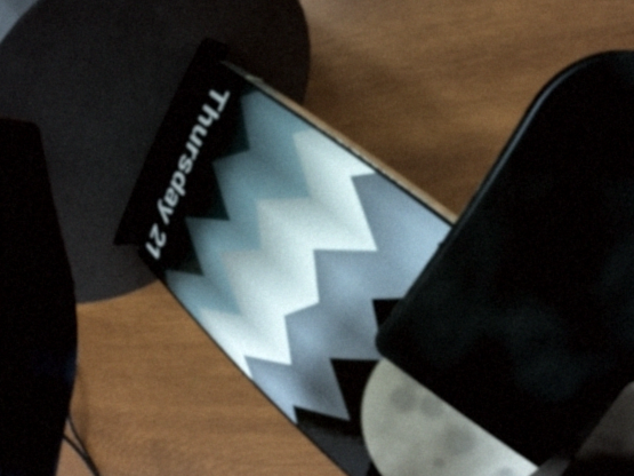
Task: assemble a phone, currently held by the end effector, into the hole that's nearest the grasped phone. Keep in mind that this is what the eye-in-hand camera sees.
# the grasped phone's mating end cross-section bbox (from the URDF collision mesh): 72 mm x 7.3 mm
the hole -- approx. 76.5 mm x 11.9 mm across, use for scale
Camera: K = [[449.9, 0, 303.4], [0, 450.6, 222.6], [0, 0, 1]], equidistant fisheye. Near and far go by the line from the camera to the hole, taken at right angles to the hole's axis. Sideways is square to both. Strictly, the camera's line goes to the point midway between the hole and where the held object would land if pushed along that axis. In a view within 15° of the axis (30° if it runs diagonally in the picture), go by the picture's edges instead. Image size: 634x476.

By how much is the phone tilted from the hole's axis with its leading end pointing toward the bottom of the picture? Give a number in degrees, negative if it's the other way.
0

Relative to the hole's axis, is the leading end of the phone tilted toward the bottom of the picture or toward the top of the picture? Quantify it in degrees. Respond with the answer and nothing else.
0 degrees

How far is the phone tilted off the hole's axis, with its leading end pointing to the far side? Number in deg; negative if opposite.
1

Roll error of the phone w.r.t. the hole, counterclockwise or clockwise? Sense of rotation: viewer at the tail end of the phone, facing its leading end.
Counterclockwise

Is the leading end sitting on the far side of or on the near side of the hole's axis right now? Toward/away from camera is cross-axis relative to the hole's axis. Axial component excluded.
Far side

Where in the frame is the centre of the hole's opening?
(164,150)

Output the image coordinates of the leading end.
(170,156)

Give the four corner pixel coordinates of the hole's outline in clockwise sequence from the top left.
(204,37), (230,47), (137,243), (111,246)

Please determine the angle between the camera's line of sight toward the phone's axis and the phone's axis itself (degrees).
48

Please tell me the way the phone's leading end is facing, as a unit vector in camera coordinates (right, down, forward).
[-0.70, -0.59, 0.40]

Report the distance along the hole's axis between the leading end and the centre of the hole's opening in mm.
1.6 mm

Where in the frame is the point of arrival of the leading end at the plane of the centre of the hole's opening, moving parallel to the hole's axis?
(167,153)

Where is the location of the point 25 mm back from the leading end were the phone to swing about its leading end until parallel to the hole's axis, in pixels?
(217,201)
